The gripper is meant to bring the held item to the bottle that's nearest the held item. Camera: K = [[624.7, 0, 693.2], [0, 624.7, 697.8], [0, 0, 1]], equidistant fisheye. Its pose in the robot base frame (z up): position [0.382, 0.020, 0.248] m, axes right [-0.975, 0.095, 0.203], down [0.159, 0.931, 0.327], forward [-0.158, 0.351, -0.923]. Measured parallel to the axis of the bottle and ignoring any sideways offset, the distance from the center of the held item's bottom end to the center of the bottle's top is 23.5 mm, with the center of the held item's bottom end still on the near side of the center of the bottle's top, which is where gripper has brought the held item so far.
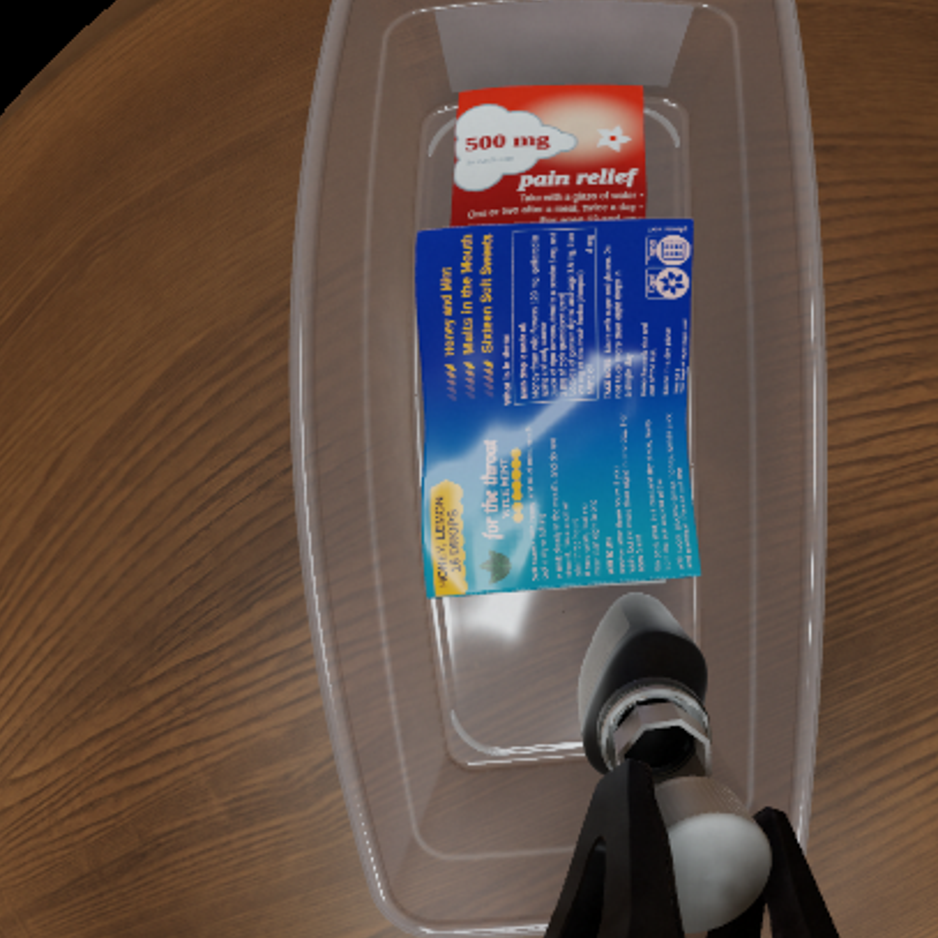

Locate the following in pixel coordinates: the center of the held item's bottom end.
[681, 837]

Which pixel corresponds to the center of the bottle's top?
[665, 764]

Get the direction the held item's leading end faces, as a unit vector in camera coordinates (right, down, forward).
[-0.32, -0.32, 0.89]

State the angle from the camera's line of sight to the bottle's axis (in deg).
27°

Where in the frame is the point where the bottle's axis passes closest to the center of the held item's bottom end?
[684, 812]

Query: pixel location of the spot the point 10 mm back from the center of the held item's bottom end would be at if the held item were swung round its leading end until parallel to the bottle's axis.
[690, 863]

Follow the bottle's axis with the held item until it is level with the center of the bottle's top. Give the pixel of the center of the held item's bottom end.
[663, 787]

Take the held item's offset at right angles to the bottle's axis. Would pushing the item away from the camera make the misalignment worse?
Yes

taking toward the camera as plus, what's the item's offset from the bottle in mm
-6 mm

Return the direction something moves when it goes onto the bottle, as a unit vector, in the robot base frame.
[0.00, 0.00, -1.00]

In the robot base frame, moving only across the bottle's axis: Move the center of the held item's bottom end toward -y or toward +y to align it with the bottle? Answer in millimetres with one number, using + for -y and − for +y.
6

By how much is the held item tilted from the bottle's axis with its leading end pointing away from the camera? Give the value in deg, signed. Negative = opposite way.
-2

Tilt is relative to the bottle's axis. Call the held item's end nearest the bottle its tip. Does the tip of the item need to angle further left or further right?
Further right

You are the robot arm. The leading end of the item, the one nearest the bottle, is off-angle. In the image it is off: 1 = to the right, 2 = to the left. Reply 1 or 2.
2

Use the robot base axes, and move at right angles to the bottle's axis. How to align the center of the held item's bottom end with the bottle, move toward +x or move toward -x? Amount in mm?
-x, 1 mm

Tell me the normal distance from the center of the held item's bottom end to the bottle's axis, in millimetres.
6 mm
